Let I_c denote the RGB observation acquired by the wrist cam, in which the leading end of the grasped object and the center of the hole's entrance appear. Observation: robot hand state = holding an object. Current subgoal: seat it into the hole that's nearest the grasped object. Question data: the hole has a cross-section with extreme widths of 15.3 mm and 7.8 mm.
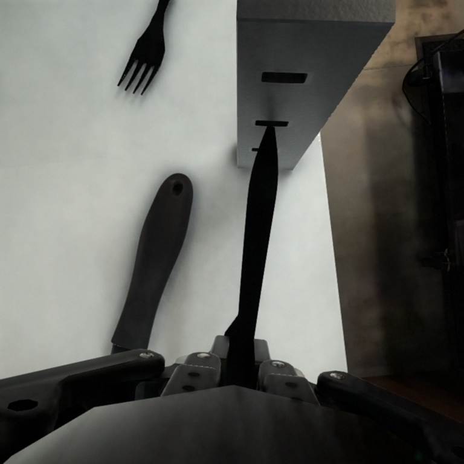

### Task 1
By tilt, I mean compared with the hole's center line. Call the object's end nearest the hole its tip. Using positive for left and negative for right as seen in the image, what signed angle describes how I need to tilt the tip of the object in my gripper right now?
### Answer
4°
